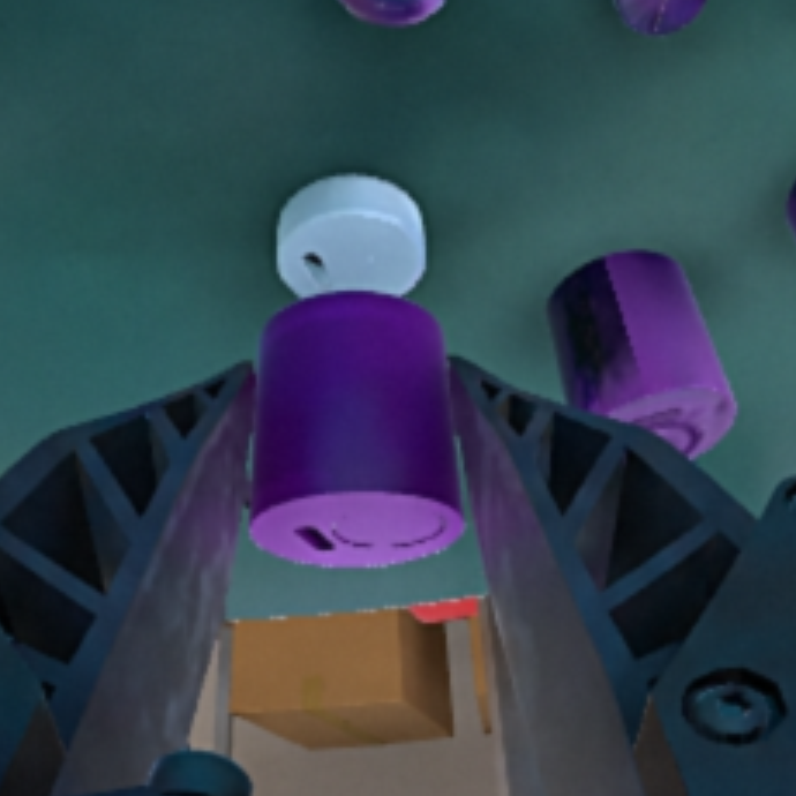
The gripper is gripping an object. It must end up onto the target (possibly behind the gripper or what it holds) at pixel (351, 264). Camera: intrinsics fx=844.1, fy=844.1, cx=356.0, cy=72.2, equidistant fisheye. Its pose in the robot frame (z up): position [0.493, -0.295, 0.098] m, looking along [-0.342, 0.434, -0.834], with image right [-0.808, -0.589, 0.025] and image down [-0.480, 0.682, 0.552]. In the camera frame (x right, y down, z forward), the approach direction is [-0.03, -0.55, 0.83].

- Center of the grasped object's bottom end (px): [351, 345]
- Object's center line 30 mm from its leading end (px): [357, 533]
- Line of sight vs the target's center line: 47°
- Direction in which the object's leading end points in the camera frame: [-0.03, -0.61, 0.79]
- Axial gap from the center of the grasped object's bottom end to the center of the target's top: 11.8 mm
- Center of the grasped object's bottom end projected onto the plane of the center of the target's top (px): [350, 286]

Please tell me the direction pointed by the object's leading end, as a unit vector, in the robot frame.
[0.04, -0.05, -1.00]

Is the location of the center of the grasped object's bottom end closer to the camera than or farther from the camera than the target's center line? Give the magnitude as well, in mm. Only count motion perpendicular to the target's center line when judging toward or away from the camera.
Farther, 5.1 mm

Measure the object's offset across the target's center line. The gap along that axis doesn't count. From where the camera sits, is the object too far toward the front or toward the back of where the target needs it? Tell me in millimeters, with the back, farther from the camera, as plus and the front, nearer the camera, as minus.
+5.1 mm

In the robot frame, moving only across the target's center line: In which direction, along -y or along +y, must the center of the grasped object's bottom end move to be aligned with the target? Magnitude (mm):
-y, 4.3 mm

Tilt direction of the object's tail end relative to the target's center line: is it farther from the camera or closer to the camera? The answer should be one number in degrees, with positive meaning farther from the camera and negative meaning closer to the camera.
4

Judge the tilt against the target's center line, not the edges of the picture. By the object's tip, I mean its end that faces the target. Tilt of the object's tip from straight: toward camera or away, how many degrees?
Toward, 4°

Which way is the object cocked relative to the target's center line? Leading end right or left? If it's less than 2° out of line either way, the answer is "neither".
neither

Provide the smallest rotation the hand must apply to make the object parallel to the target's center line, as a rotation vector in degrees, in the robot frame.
[3, 2, 0]

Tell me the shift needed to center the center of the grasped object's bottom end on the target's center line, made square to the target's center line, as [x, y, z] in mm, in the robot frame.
[2.8, -4.3, 0.0]
